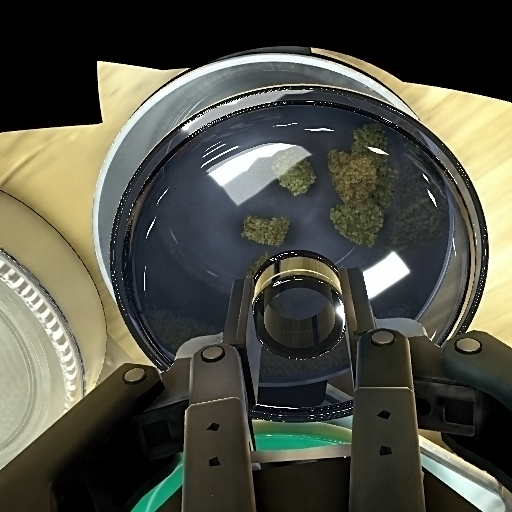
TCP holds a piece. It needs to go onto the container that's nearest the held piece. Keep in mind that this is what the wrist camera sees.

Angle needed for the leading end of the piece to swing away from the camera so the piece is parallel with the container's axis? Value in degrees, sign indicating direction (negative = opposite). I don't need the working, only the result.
0
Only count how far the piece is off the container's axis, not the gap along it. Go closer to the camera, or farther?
Closer.
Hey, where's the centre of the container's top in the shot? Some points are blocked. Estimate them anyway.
(272, 243)
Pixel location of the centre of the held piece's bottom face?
(296, 274)
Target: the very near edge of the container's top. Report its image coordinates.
(263, 53)
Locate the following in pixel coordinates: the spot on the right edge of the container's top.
(456, 236)
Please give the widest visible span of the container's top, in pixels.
366 px
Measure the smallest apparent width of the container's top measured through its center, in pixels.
333 px
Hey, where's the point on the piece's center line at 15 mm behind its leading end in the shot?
(297, 297)
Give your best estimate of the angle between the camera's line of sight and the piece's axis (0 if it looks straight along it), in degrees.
28°
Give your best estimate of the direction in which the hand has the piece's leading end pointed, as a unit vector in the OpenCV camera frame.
[0.03, -0.44, 0.90]
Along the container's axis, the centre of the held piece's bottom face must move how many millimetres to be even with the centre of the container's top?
9 mm
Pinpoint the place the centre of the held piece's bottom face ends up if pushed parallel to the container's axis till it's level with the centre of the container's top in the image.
(295, 261)
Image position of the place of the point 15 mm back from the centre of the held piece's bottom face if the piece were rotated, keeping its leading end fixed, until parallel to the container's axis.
(298, 297)
